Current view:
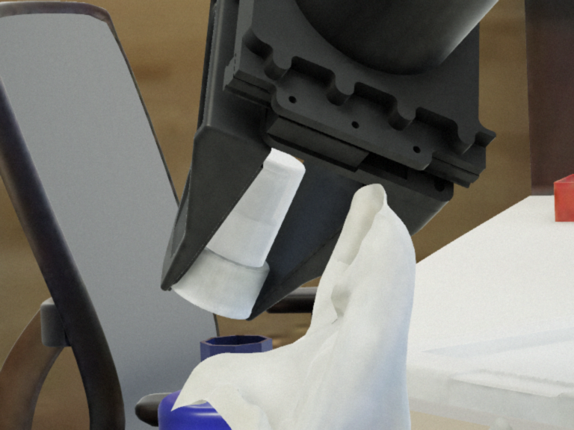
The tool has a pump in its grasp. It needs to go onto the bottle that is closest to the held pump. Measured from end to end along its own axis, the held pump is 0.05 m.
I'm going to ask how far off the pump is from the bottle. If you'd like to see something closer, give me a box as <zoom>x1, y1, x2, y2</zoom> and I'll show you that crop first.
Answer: <zoom>50, 110, 310, 370</zoom>
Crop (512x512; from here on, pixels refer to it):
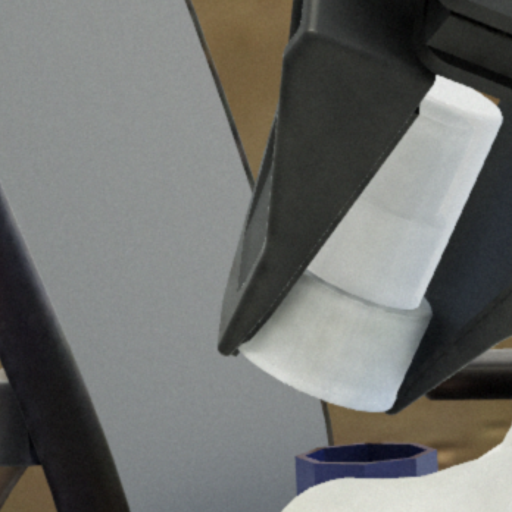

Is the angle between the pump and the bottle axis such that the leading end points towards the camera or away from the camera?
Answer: Away

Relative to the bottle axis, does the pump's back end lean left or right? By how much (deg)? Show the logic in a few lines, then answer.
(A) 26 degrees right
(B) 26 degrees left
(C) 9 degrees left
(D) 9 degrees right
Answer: Leading end at (312, 370)
50 mm back along its center line: (440, 88)
If it were straight, that would be at (295, 55)
The difference has a component of 142.6 px right
At about 6.41 px/mm, that's 142.6 / 6.41 = 22.2 mm
Its back end leans asin(22.2 / 50) = 26° that way, so its leading end points left
=> A

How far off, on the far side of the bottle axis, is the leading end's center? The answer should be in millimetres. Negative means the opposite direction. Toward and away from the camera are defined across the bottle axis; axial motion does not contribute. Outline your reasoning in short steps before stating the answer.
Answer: Leading end at (312, 370), bottle at (365, 452)
Gap along the axis ≈ 12.7 mm
Pushed straight on, it lands at (316, 449)
Its miss has a component of 6.2 px away from the camera
Scale that way ≈ 0.98 px/mm
Offset = 6.2 / 0.98 = 6.3 mm
=> +6.3

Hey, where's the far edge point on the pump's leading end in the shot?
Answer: (317, 347)

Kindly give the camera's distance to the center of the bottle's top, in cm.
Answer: 66.1 cm

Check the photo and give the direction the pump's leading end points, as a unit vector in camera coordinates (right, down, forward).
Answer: [-0.41, 0.89, 0.22]

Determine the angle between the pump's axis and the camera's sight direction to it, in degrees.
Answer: 74 degrees

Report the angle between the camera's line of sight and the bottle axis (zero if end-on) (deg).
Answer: 81 degrees

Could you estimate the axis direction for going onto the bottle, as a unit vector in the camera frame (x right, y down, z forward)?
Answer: [0.05, 0.99, 0.10]
